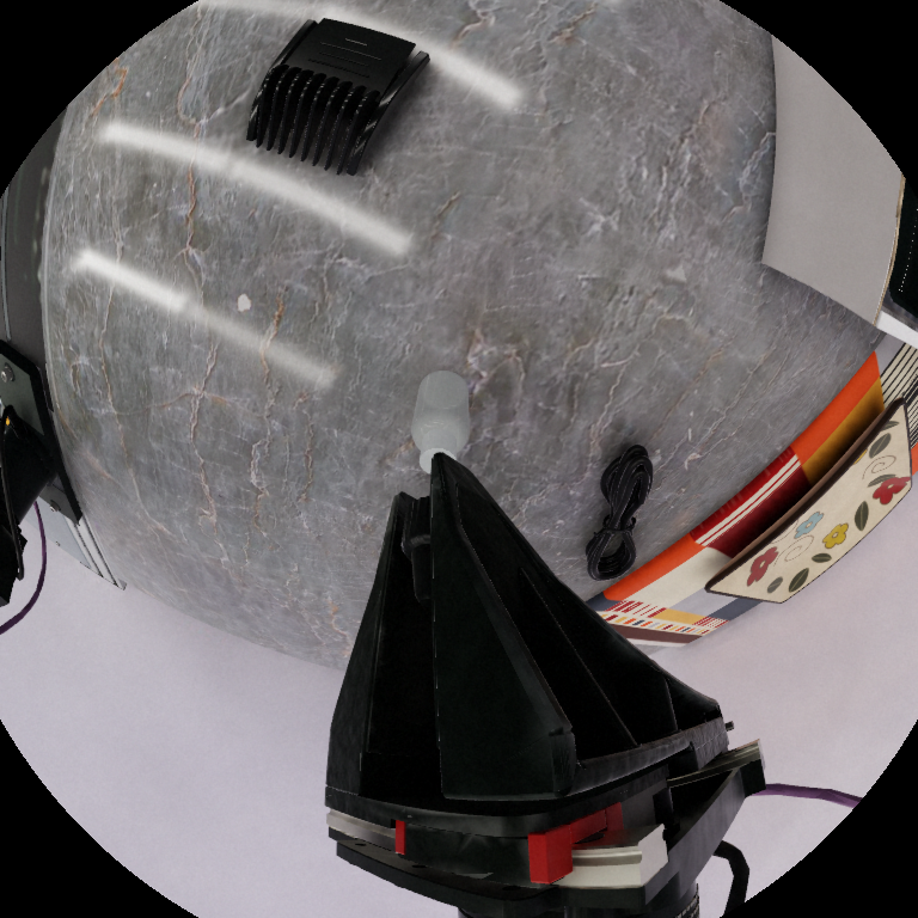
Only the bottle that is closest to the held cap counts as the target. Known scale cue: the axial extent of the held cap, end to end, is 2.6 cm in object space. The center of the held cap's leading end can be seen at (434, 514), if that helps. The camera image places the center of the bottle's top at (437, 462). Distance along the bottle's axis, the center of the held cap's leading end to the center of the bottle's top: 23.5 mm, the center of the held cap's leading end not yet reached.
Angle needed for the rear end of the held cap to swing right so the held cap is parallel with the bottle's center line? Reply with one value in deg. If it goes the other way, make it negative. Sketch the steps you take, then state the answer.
Leading end at (434, 514)
20 mm back along its center line: (430, 581)
If it were straight, that would be at (430, 582)
The difference has a component of 0.5 px right
At about 4.4 px/mm, that's 0.5 / 4.4 = 0.1 mm
Its rear end leans asin(0.1 / 20) = 0° that way
Answer: 0

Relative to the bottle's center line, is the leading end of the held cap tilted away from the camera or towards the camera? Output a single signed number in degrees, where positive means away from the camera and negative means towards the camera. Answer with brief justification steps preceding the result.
If it were straight, the held cap would be seen about 51° from end-on
It's seen about 50° from end-on
Its rear end leans 51 - 50 = 1° towards the camera, so its leading end points away from the camera
Answer: 1

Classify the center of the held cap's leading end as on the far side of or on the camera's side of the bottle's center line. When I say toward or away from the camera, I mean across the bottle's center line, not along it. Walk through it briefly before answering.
Leading end at (434, 514), bottle at (437, 462)
Gap along the axis ≈ 23.5 mm
Pushed straight on, it lands at (439, 455)
Its miss has a component of 6.7 px towards the camera
Scale that way ≈ 2.4 px/mm
Offset = 6.7 / 2.4 = 2.8 mm
Answer: camera's side
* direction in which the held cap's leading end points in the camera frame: [0.00, -0.66, 0.75]
